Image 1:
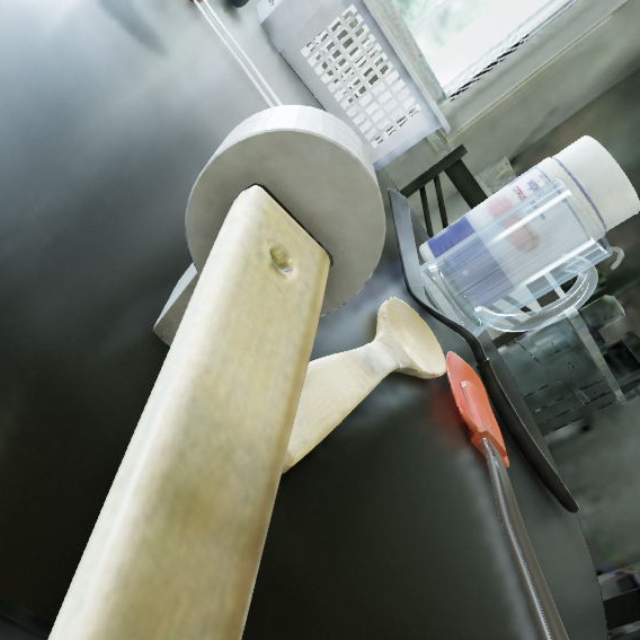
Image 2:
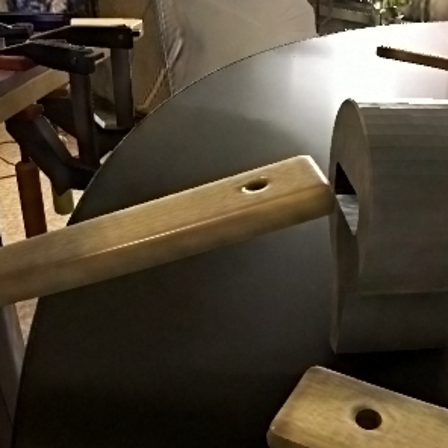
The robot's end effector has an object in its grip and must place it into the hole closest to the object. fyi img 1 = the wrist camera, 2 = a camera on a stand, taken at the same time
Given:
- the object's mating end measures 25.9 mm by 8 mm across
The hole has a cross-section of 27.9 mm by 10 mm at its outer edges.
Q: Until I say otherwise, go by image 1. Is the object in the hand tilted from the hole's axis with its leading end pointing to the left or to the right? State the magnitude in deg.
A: 5° right

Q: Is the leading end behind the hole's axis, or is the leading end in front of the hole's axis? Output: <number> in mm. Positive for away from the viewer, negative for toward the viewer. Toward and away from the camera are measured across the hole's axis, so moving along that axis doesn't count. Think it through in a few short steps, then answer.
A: Image 1: leading end at (285, 225), hole at (282, 234)
Image 2: leading end at (325, 180), hole at (345, 196)
Let g be the gap along the axis, d the offset away from image 1's camera, and s the offset to the right in image 1
s ≈ 0.2 mm
In image 1 it looks -2.1 mm out along the axis: 0.34 g + 0.94 d = -2.1
In image 2 it looks 5.0 mm out along the axis: 0.98 g - 0.05 d - 0.2 s = 5.0
Solving: g = 4.9 mm, d = -4.0 mm
So: -4.0

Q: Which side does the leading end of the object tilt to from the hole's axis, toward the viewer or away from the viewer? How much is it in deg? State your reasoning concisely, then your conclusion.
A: Leading end at (285, 225)
50 mm back along its center line: (225, 393)
If it were straight, that would be at (264, 333)
The difference has a component of 74.7 px away from the viewer
At about 5.21 px/mm, that's 74.7 / 5.21 = 14.3 mm
Its rear end leans asin(14.3 / 50) = 17° that way, so its leading end points toward the viewer
So: 17° toward

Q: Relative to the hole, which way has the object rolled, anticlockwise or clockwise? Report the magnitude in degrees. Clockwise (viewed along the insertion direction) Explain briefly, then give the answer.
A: Across its leading end, its midline runs from (246, 187) to (322, 261)
Matched to the hole, that would run from (245, 187) to (322, 260)
So it's rolled about 0°
So: 0°
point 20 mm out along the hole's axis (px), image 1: (276, 267)
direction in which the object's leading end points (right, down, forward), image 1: [0.25, -0.72, 0.65]
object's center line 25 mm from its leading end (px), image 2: (226, 211)
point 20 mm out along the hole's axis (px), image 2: (263, 196)
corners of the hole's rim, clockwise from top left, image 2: (336, 157), (360, 200), (355, 241), (334, 192)
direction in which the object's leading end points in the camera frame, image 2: [0.95, -0.30, -0.03]
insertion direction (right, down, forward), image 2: [1.00, 0.00, -0.02]
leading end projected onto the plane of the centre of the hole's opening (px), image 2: (344, 180)
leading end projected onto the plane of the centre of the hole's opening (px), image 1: (286, 218)

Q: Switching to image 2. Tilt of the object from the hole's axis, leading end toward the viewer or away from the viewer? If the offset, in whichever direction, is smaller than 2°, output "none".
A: none

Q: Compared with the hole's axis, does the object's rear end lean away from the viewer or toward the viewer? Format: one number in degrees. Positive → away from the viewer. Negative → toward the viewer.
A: +1

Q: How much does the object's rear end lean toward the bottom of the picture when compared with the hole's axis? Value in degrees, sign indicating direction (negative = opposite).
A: +17

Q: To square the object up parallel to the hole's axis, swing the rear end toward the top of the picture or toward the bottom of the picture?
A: up
